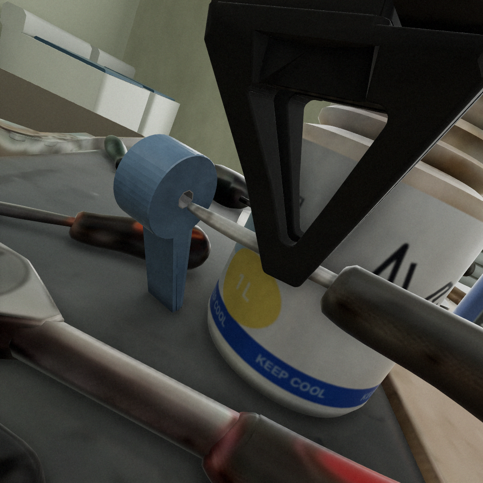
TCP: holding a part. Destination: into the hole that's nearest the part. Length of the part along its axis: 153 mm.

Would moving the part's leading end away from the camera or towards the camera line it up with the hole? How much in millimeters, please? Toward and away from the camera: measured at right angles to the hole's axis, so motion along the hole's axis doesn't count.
away, 1 mm
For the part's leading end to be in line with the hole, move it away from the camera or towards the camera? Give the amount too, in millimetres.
away, 1 mm
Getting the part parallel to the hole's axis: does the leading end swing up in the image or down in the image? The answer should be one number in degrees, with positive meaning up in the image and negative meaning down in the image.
+3
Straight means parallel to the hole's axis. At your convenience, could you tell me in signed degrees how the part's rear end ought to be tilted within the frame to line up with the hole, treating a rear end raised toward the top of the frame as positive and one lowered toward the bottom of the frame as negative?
-3°
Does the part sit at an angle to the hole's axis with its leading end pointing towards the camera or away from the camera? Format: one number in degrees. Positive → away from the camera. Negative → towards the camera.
-1
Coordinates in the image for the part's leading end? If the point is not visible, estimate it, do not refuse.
(189, 205)
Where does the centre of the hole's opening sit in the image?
(185, 199)
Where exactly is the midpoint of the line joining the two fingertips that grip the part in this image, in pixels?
(285, 275)
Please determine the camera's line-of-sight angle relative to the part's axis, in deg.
57°
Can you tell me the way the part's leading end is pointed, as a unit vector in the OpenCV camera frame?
[-0.80, -0.47, 0.37]
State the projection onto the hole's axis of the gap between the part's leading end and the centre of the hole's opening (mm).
4 mm
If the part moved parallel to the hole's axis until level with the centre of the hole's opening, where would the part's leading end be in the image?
(183, 201)
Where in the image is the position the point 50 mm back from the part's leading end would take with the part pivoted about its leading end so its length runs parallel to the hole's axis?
(288, 272)
